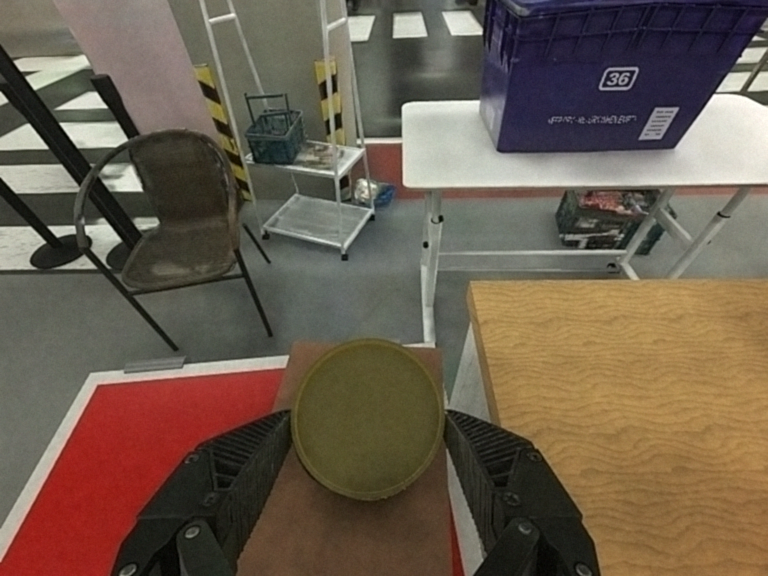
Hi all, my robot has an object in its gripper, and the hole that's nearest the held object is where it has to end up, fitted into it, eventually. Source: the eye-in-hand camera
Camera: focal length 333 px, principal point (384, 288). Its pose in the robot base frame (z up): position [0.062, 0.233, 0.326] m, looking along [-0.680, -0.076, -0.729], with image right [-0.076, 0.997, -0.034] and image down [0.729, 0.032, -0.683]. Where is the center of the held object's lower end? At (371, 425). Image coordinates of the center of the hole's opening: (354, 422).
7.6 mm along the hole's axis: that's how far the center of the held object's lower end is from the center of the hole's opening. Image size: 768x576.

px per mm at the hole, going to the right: 1.7
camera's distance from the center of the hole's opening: 22.1 cm
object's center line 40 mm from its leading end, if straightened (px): (366, 394)
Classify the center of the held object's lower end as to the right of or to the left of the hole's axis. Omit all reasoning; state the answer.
right
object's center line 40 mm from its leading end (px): (368, 407)
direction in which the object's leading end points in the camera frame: [0.00, 0.55, 0.83]
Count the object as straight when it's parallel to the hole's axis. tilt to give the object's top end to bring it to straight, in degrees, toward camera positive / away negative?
-9.6°
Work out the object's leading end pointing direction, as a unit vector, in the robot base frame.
[-0.16, -0.04, -0.99]
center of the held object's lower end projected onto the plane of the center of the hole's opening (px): (371, 430)
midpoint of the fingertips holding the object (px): (370, 403)
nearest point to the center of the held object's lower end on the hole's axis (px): (353, 417)
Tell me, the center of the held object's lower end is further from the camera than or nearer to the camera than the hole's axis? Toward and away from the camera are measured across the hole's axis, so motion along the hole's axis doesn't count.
nearer
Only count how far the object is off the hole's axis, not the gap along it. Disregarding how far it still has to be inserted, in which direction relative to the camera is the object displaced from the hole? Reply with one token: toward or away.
toward
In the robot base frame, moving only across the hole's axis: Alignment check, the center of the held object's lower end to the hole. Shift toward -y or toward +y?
-y
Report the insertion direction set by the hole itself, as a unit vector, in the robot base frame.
[0.00, 0.00, -1.00]
